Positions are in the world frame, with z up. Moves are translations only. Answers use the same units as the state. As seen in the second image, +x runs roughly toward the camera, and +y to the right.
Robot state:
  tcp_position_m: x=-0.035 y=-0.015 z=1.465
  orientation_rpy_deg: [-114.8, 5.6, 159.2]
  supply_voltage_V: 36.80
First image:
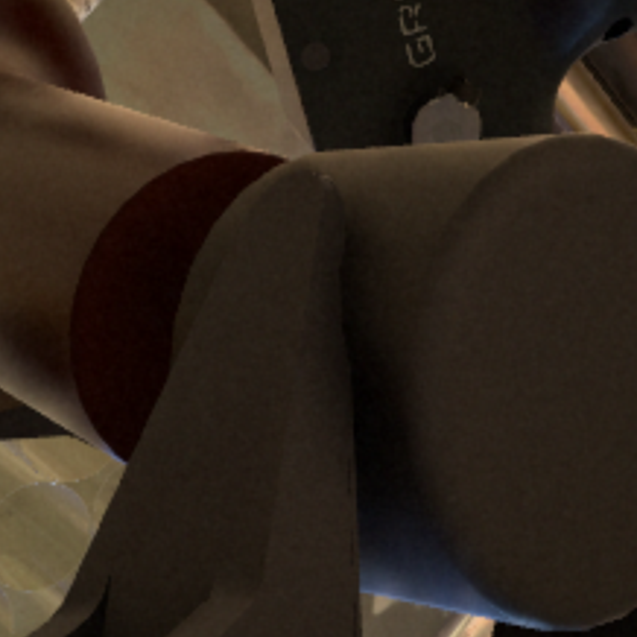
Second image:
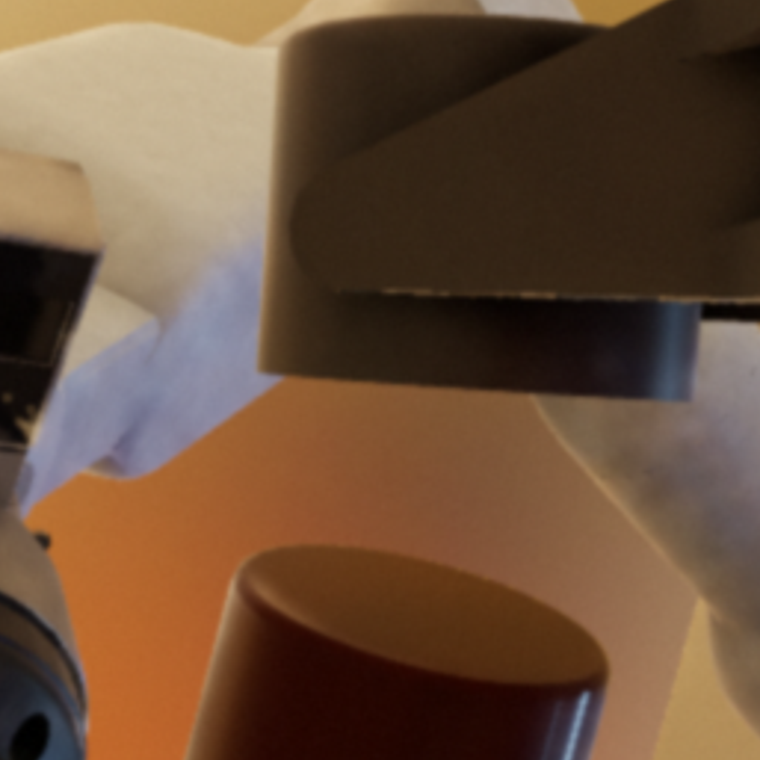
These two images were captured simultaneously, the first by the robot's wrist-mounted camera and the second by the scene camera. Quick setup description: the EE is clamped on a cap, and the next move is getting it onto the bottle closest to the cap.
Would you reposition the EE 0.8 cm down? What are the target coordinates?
x=-0.035 y=-0.015 z=1.457
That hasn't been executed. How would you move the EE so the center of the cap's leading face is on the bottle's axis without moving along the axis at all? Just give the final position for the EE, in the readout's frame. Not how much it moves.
x=-0.035 y=-0.014 z=1.465
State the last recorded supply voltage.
36.80 V
